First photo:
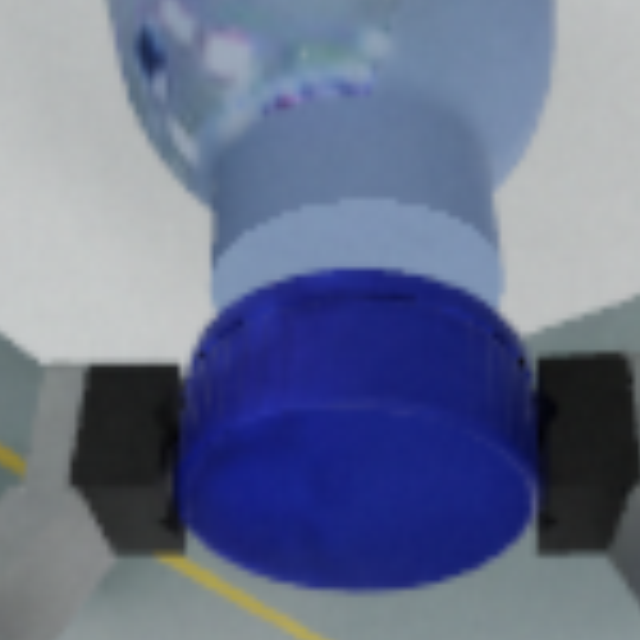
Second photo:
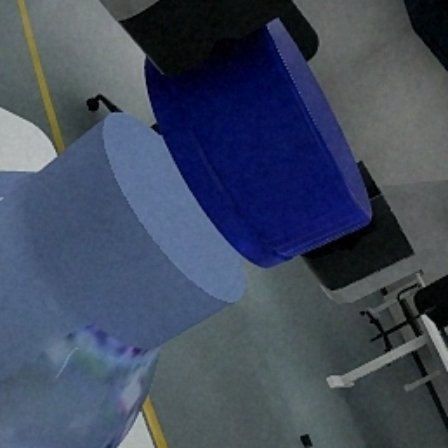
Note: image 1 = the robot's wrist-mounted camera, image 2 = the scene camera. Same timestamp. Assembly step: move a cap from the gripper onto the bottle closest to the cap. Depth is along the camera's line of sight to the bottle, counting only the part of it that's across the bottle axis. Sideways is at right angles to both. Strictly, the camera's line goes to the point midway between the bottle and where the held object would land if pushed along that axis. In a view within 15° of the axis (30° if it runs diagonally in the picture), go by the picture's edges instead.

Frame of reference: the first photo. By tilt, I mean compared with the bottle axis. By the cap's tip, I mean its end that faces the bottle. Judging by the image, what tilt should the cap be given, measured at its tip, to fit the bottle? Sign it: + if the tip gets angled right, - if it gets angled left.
-4°
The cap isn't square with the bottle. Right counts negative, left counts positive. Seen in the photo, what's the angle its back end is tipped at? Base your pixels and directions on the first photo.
4°
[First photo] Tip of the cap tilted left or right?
Right
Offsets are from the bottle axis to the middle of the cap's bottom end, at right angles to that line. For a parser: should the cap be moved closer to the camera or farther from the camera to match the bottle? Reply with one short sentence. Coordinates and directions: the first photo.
It should be moved closer to the camera.
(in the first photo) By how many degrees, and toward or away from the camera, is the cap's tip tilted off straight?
7 degrees, away from the camera.
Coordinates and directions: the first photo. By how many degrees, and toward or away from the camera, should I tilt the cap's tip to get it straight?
7 degrees, toward the camera.
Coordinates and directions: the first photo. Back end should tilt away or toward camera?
away
